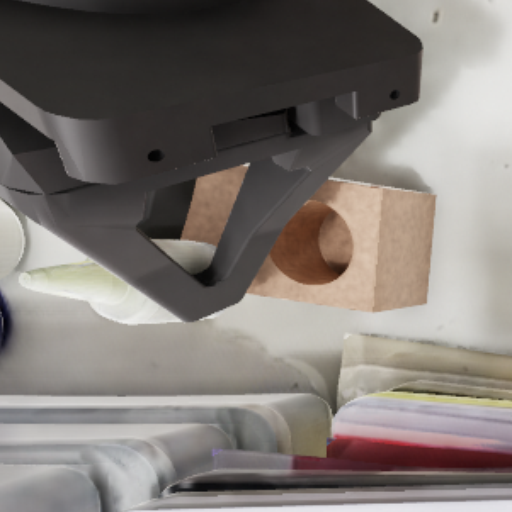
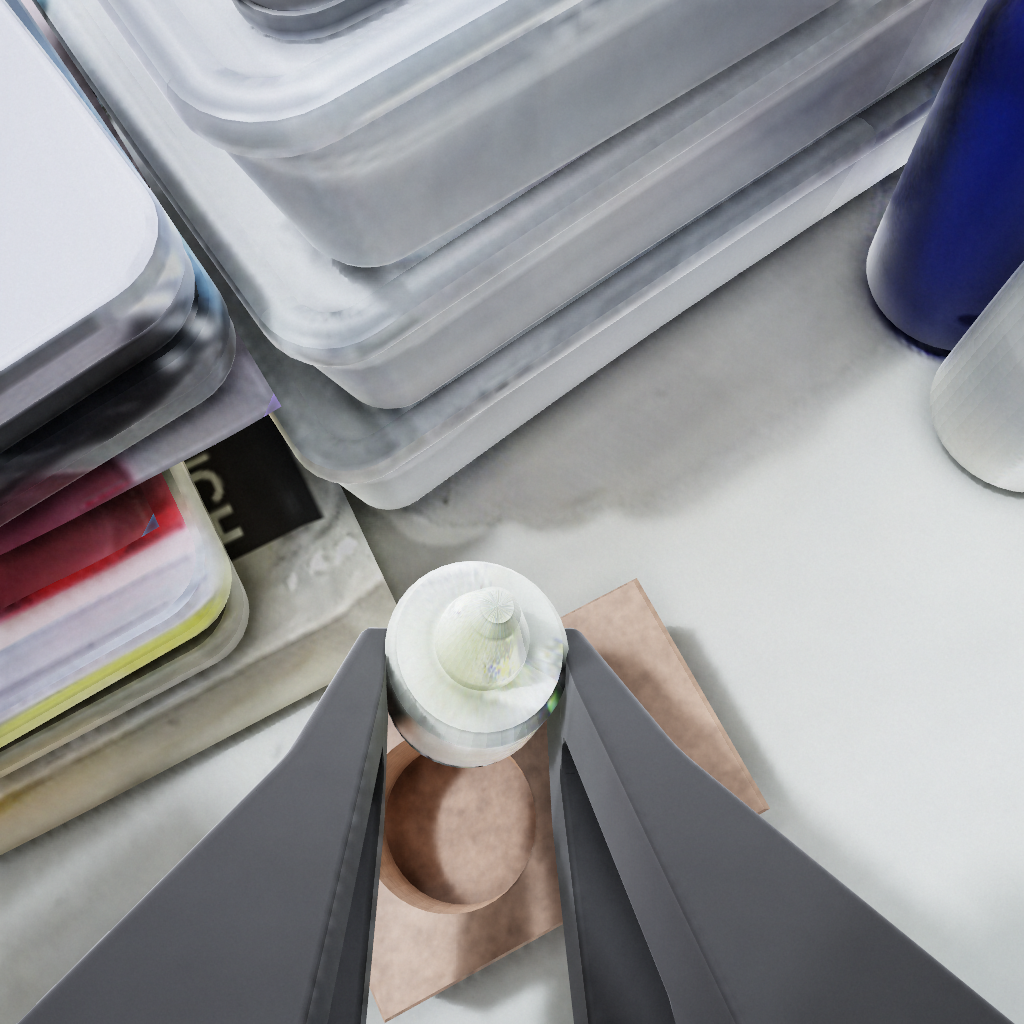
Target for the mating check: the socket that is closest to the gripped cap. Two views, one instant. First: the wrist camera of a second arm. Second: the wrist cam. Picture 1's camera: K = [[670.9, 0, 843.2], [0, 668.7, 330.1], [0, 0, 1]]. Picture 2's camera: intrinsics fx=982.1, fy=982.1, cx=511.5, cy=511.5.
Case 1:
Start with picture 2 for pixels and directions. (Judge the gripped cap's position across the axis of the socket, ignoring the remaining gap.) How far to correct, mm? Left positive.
4.7 mm
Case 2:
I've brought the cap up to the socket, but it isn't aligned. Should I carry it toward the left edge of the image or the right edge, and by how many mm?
The left edge, 4.7 mm
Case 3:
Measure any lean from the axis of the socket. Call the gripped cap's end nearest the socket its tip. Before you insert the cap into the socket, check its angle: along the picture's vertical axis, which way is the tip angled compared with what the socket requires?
Down
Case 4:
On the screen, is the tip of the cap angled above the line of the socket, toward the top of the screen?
No
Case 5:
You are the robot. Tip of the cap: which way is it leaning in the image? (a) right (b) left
b
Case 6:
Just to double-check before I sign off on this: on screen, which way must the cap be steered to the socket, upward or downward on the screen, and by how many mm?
Downward, 17.1 mm
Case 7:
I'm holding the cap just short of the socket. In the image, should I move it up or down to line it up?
down
